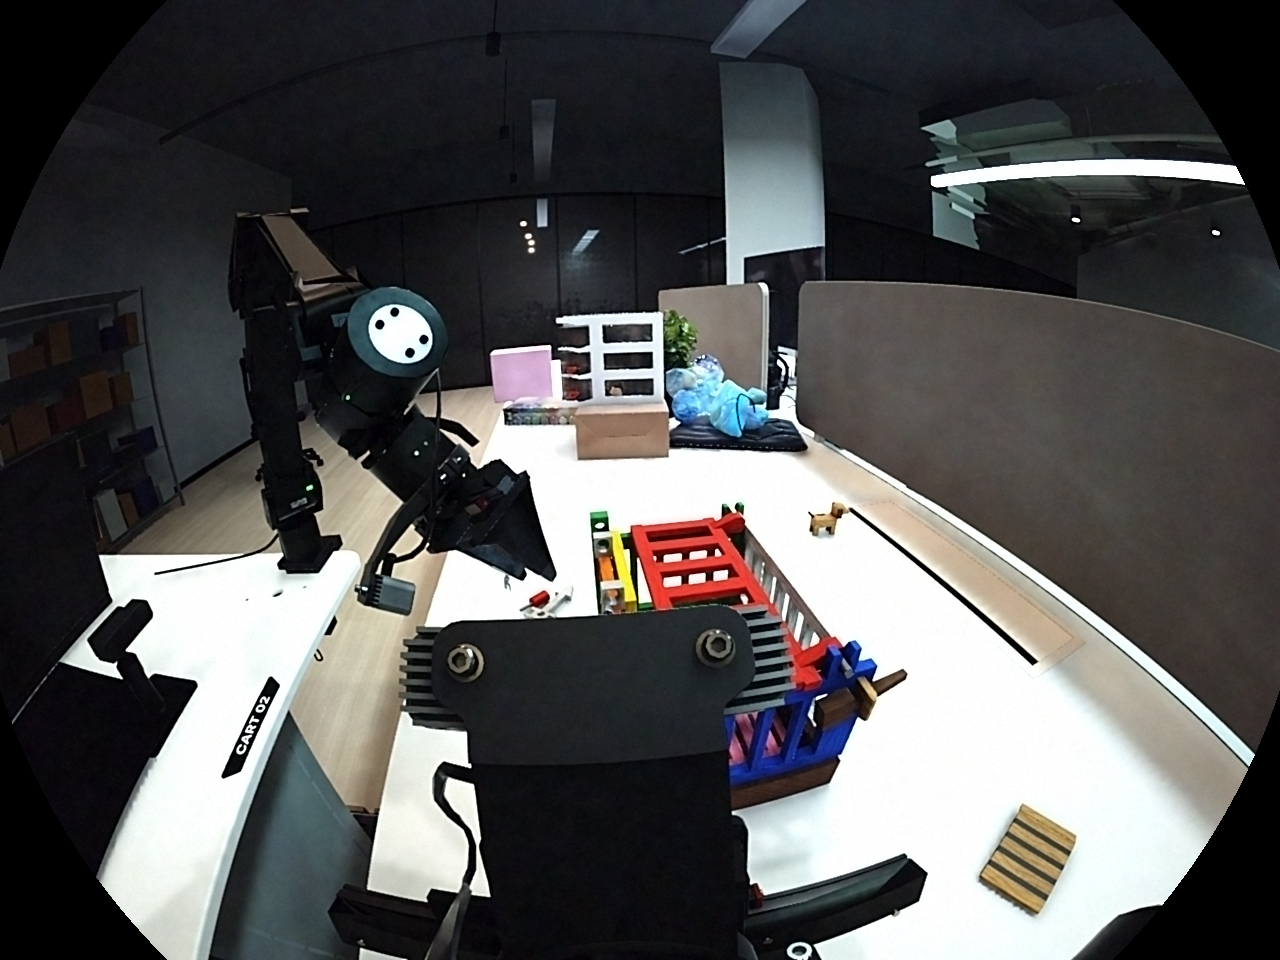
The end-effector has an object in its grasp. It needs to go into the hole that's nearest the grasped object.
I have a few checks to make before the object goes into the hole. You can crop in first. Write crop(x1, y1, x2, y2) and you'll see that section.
crop(560, 560, 660, 660)
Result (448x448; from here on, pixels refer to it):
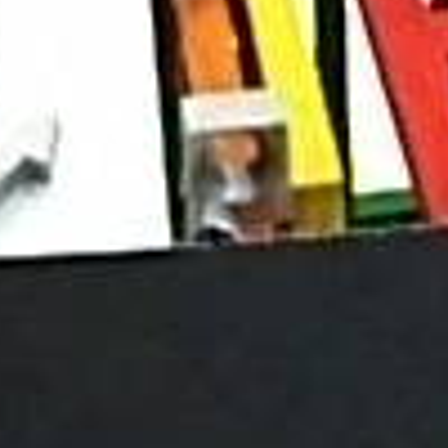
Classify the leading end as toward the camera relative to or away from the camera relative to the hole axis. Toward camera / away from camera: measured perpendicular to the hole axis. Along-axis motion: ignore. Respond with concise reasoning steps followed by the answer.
Leading end at [213, 212], hole at [239, 167]
Gap along the axis ≈ 3.7 mm
Pushed straight in, it lands at [210, 196]
Its miss has a component of 24.2 px away from the camera
Scale that way ≈ 5.87 px/mm
Offset = 24.2 / 5.87 = 4.1 mm
Answer: away
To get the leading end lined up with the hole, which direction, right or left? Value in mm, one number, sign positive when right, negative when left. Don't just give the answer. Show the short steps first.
Leading end at [213, 212], hole at [239, 167]
Gap along the axis ≈ 3.7 mm
Pushed straight in, it lands at [210, 196]
Its miss has a component of 33.3 px left
Scale that way ≈ 7.37 px/mm
Offset = 33.3 / 7.37 = 4.5 mm
Answer: +4.5
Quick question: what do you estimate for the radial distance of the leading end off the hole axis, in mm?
6.1 mm
